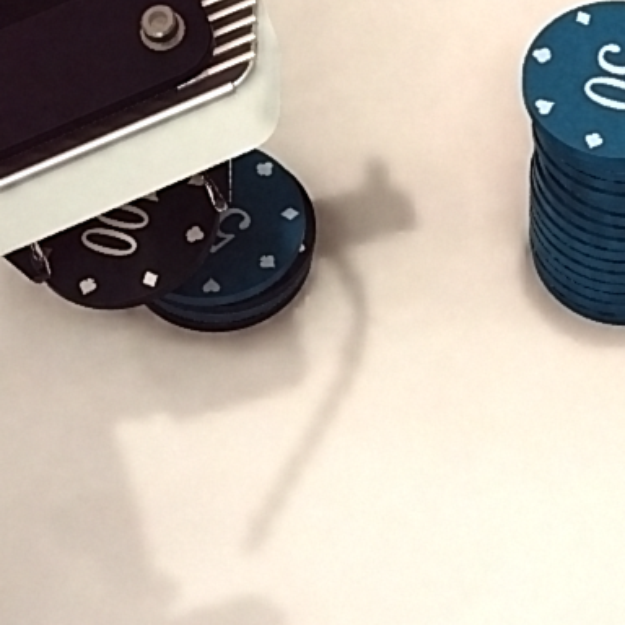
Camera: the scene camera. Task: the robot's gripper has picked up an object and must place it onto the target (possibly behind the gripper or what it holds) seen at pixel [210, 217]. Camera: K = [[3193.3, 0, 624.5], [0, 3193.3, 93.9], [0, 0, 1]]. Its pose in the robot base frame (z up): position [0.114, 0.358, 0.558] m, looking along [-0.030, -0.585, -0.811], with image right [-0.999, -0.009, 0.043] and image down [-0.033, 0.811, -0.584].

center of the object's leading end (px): (124, 223)
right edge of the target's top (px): (305, 204)
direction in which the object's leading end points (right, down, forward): [0.12, 0.53, 0.84]

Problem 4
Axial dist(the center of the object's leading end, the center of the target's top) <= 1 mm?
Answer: no
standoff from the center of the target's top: 17.0 mm
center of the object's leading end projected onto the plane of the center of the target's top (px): (131, 270)

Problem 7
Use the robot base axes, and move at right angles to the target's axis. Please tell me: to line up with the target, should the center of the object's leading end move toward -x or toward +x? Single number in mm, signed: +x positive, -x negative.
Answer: -14.6

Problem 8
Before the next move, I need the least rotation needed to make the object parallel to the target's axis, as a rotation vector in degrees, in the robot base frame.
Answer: [4, -10, 0]

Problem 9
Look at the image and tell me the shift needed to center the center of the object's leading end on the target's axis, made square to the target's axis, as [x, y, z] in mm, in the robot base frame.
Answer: [-14.6, -13.2, 0.0]

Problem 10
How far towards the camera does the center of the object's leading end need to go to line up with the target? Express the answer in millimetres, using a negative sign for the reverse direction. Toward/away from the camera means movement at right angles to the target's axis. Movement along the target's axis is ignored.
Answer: -10.1

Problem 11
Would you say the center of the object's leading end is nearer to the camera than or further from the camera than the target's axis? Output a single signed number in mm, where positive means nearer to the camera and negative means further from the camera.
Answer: 10.1

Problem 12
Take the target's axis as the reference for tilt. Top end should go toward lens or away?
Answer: away

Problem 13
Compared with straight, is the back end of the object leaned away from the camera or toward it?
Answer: Toward the camera

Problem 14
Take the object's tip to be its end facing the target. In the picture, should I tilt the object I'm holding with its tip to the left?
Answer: Yes

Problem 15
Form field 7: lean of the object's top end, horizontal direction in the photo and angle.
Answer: Left, 10°

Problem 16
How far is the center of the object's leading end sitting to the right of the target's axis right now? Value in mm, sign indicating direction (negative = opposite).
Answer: -17.0

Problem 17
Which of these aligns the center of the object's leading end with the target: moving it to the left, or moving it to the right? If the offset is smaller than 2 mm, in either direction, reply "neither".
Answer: right

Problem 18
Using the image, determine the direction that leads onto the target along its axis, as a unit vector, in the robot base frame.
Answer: [0.00, 0.00, -1.00]
